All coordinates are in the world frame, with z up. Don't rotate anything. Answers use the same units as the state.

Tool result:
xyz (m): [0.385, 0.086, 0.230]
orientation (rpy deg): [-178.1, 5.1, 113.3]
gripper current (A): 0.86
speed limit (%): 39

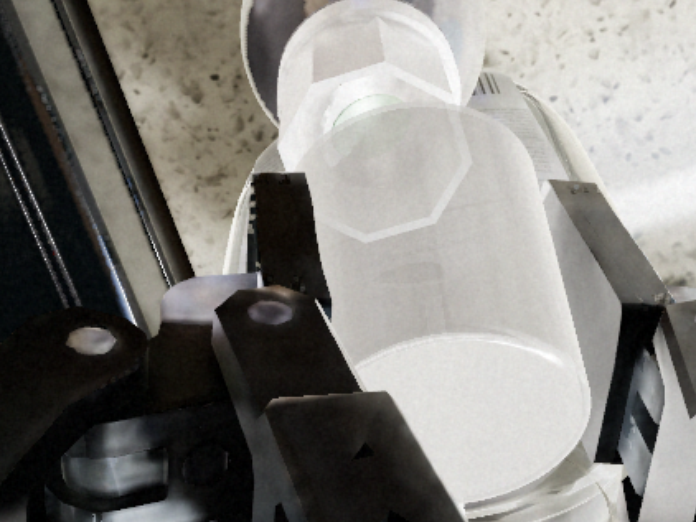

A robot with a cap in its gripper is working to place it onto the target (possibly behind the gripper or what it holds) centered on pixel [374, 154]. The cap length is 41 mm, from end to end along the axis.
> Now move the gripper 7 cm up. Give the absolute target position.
[0.385, 0.086, 0.300]
